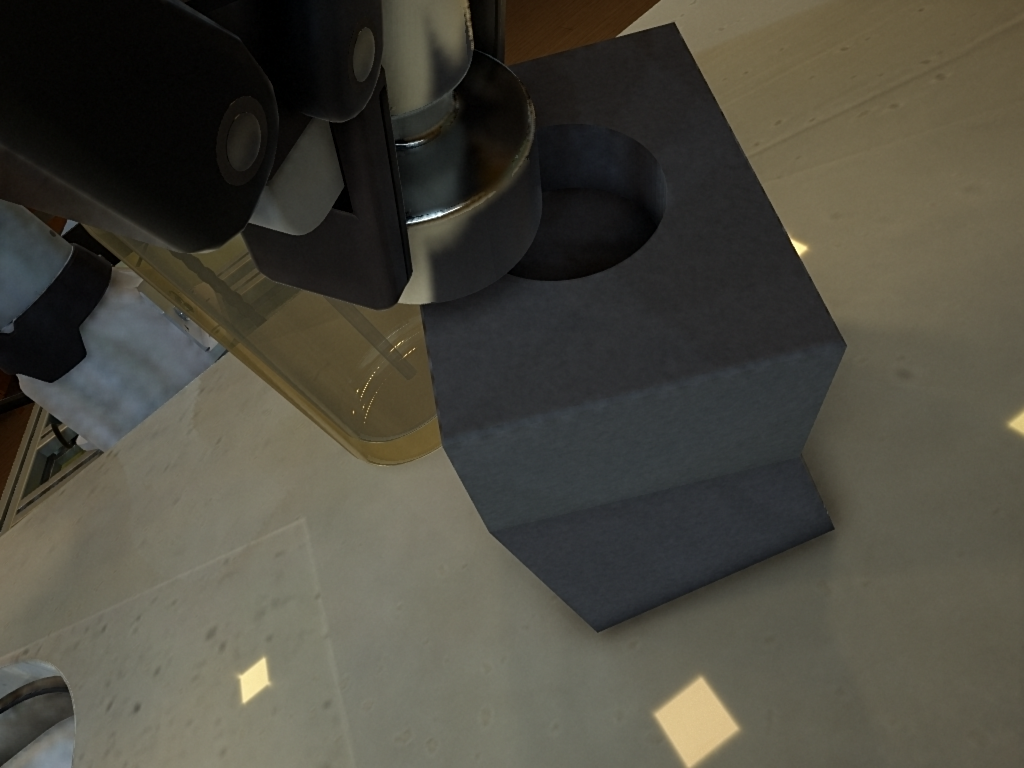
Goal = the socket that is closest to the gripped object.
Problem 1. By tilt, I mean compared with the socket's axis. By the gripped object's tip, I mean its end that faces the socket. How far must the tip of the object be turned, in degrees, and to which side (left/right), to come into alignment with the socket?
3 degrees, right
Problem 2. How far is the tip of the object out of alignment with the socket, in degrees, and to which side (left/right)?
3 degrees, left
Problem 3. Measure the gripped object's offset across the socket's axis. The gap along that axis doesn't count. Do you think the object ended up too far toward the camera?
Yes
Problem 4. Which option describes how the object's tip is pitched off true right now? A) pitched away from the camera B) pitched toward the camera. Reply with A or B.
A
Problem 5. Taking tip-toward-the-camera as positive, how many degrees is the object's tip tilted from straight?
-3 degrees
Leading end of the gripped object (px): (432, 215)
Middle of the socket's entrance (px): (560, 196)
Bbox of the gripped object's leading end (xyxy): [323, 135, 542, 307]
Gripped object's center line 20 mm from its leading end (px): (405, 119)
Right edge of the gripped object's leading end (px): (540, 193)
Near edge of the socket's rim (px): (584, 276)
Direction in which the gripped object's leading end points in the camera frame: [0.09, 0.47, 0.88]
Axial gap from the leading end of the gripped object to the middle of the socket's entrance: 8.0 mm
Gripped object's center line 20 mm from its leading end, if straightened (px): (397, 116)
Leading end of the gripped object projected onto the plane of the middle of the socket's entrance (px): (443, 248)
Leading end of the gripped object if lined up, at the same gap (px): (555, 162)
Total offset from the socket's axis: 22.3 mm
